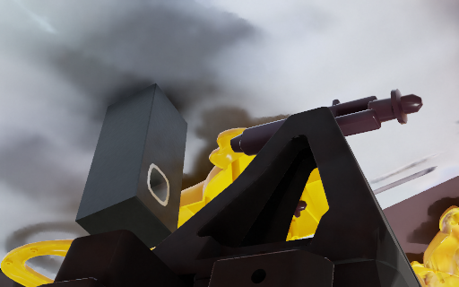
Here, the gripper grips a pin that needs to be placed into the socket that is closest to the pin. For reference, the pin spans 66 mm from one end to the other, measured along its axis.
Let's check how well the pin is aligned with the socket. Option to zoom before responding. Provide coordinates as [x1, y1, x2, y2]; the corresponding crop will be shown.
[90, 67, 310, 287]
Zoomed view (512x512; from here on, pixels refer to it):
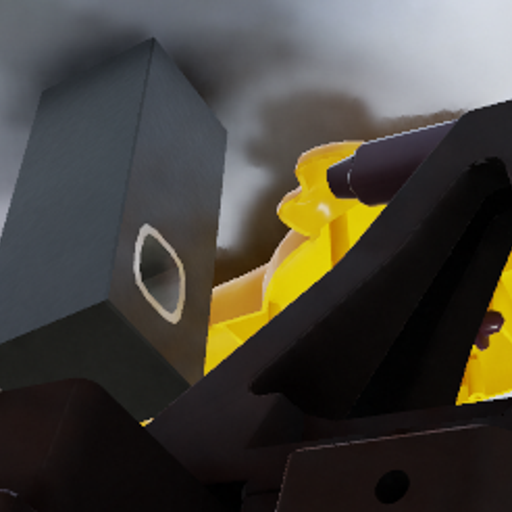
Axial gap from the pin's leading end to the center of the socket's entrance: 35 mm
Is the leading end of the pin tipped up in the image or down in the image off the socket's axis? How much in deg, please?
Up, 8 degrees
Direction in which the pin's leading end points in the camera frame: [-0.85, 0.20, 0.49]
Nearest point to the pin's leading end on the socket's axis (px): (348, 195)
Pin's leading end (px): (335, 182)
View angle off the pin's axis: 61 degrees
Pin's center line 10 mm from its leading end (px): (392, 169)
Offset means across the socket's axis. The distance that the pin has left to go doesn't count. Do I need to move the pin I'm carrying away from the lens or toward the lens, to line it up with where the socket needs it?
I need to move it away from the lens.
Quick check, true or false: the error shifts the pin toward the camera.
True
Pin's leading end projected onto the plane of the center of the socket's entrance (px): (145, 263)
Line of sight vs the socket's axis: 63 degrees
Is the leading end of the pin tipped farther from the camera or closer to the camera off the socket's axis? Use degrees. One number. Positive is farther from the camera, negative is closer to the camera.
11
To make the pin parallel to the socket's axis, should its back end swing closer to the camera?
No
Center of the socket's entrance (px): (160, 273)
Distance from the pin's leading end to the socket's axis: 4 mm
